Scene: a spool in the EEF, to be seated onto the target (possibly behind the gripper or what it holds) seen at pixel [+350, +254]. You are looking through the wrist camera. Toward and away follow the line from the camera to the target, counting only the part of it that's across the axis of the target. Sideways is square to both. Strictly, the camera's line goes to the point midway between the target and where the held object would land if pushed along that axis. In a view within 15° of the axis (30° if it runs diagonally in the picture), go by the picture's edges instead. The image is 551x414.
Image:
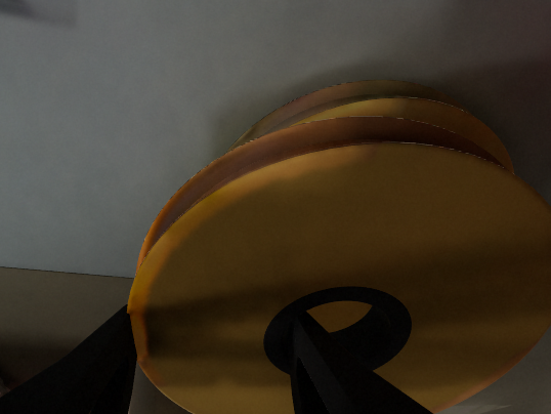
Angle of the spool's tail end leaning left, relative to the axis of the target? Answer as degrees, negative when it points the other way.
+1
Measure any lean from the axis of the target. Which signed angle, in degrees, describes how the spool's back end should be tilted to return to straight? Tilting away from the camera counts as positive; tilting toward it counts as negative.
+7°
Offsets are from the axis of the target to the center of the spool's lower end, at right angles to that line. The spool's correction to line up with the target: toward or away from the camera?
Away
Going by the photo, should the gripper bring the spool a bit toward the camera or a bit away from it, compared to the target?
A bit away from the camera, 14.9 mm.
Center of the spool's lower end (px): (324, 300)
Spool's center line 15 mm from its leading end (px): (335, 337)
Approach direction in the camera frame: [-0.07, -0.68, 0.73]
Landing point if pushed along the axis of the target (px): (305, 243)
